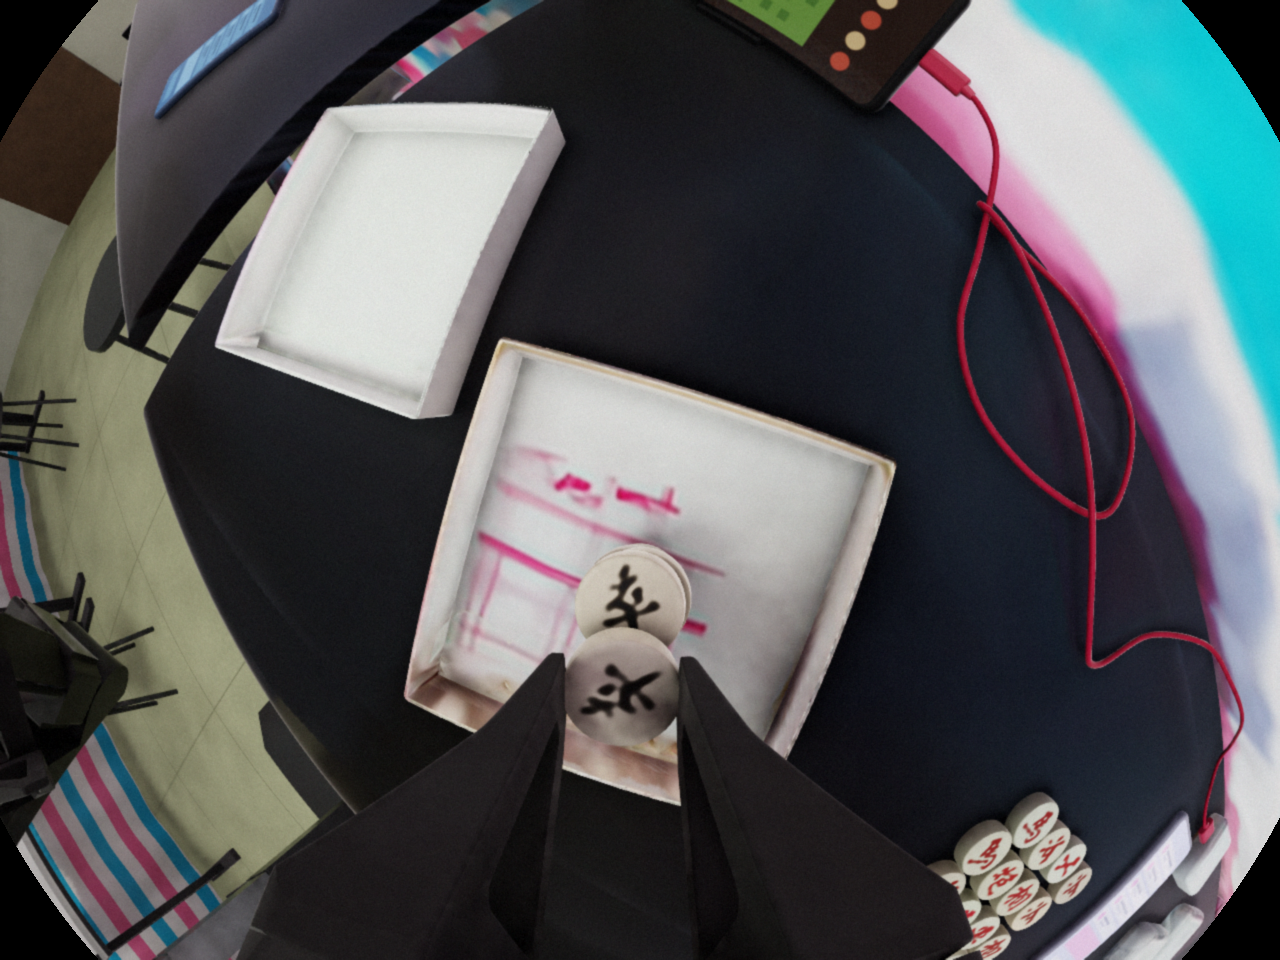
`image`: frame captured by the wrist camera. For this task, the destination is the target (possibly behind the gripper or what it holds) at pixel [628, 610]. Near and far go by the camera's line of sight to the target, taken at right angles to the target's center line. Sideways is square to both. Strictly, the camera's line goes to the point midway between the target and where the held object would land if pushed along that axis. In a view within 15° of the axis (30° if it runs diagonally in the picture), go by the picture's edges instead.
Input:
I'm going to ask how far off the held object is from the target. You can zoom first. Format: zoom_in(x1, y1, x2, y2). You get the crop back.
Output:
zoom_in(500, 450, 920, 870)
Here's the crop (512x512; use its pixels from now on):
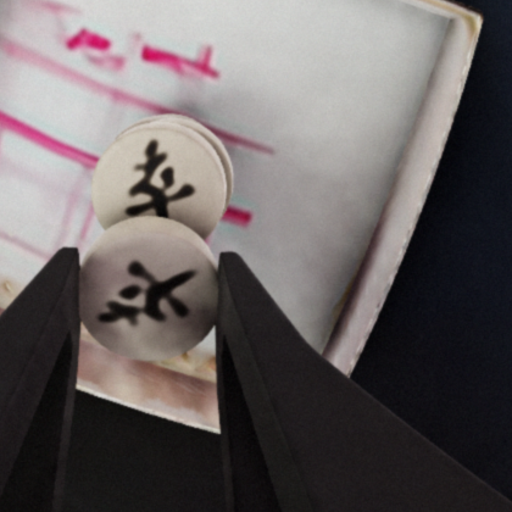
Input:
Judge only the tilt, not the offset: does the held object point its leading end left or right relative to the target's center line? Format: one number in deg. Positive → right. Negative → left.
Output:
-6
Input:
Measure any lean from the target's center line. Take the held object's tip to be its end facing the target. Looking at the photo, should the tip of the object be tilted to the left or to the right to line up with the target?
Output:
To the right.
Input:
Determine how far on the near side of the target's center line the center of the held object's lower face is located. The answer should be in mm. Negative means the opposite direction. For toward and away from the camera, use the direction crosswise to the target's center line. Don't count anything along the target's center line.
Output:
-16
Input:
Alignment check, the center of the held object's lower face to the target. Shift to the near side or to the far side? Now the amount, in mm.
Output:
16 mm to the near side
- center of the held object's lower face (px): [149, 278]
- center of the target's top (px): [156, 195]
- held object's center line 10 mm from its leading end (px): [148, 299]
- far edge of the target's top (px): [132, 254]
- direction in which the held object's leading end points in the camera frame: [-0.01, 0.00, 1.00]
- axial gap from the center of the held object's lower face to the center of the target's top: 3 mm
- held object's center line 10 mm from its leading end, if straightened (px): [142, 298]
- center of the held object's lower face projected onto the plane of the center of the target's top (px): [151, 273]
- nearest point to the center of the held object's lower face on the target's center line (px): [154, 199]
